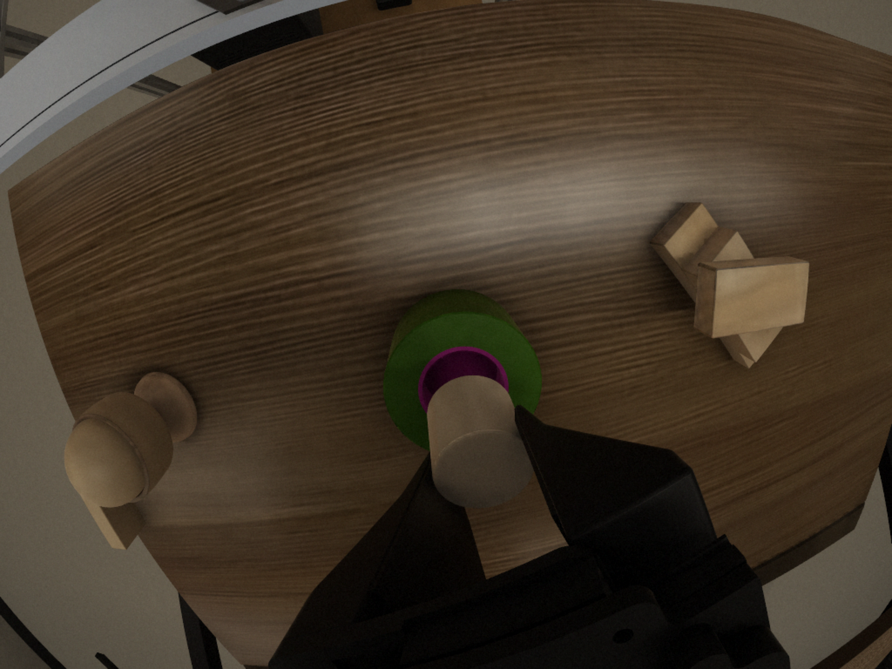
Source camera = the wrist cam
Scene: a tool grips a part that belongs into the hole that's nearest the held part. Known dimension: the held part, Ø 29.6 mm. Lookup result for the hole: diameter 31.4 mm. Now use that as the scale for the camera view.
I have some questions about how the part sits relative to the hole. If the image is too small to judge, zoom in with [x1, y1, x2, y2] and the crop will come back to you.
[380, 300, 560, 480]
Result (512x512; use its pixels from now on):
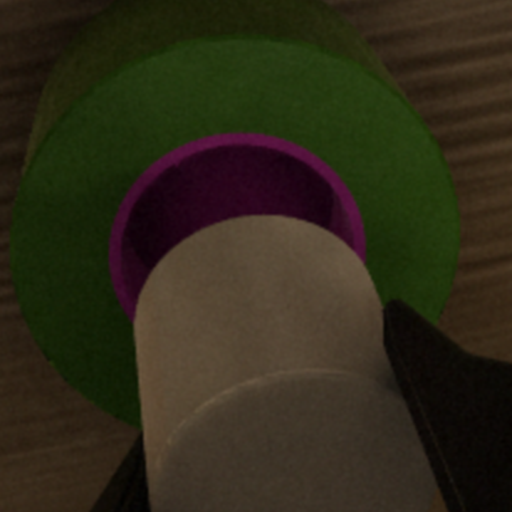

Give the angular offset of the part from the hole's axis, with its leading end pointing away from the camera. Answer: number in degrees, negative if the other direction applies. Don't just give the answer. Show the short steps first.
Leading end at [256, 321]
30 mm back along its center line: [295, 490]
If it were straight, that would be at [285, 464]
The difference has a component of 28.5 px further from the camera
At about 8.22 px/mm, that's 28.5 / 8.22 = 3.5 mm
Its rear end leans asin(3.5 / 30) = 7° that way, so its leading end points nearer to the camera
Final answer: -7

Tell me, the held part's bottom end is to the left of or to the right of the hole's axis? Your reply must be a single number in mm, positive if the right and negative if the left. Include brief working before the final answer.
Leading end at [256, 321], hole at [238, 257]
Gap along the axis ≈ 17.4 mm
Pushed straight in, it lands at [244, 260]
Its miss has a component of 4.9 px to the right
Scale that way ≈ 7.65 px/mm
Offset = 4.9 / 7.65 = 0.6 mm
Final answer: 0.6

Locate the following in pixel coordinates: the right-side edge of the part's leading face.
[378, 294]

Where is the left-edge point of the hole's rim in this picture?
[120, 280]

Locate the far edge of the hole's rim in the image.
[258, 359]

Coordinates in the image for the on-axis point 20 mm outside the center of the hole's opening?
[252, 328]

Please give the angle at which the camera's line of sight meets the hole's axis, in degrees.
25 degrees

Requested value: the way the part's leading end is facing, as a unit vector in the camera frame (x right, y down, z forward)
[-0.08, -0.40, 0.91]

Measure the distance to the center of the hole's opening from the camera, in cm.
16.1 cm

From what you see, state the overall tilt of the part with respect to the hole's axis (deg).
7 degrees
